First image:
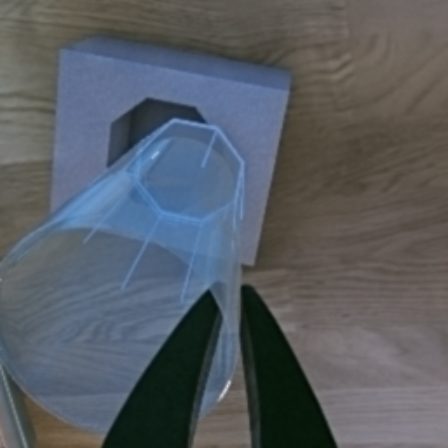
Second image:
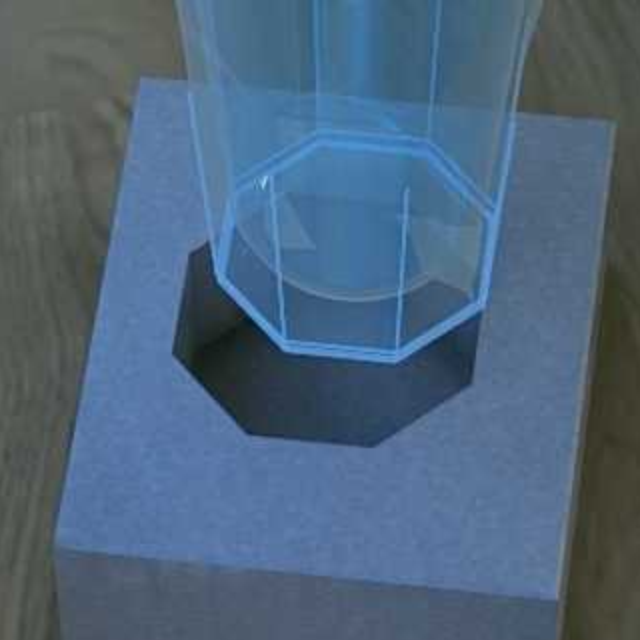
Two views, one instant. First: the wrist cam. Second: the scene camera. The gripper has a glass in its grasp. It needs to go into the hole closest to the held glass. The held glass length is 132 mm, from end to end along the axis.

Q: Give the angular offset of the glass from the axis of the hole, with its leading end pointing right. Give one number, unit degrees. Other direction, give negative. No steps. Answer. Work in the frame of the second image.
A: 0

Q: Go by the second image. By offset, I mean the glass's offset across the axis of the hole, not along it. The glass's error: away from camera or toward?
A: Away from the camera.
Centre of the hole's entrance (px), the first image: (163,156)
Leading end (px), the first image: (189,171)
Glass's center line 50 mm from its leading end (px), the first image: (167,213)
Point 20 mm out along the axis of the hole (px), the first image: (154,170)
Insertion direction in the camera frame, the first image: [0.17, -0.28, 0.95]
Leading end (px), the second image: (357,252)
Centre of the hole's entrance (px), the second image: (329,318)
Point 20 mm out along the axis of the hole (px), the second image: (328,262)
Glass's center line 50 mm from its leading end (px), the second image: (359,105)
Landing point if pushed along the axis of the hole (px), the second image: (357,260)
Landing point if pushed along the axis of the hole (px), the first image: (190,169)
